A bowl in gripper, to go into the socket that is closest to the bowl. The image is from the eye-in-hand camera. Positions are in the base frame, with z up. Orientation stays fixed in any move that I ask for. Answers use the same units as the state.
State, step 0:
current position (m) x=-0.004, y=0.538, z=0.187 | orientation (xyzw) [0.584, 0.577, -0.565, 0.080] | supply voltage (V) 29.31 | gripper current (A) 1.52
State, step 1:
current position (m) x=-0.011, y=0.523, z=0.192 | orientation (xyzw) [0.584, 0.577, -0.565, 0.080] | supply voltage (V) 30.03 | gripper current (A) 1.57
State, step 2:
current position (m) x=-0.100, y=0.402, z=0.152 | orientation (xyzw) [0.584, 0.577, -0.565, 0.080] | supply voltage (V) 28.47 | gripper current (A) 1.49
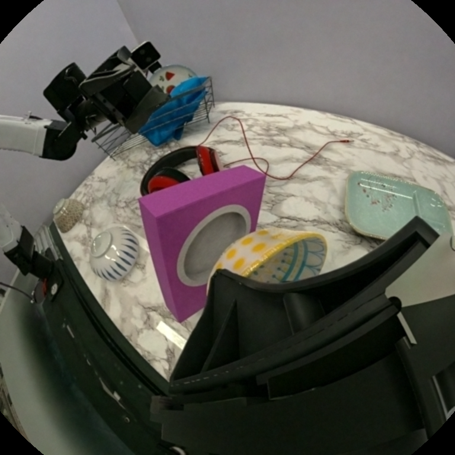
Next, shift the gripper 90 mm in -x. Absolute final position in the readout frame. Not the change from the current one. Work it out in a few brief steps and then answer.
Now at x=-0.100, y=0.402, z=0.152
Move by x=-0.090, y=0.000, z=0.000
x: -0.100 - 0.090 = -0.190
y: 0.402 + 0.000 = 0.402
z: 0.152 + 0.000 = 0.152
Answer: x=-0.190, y=0.402, z=0.152
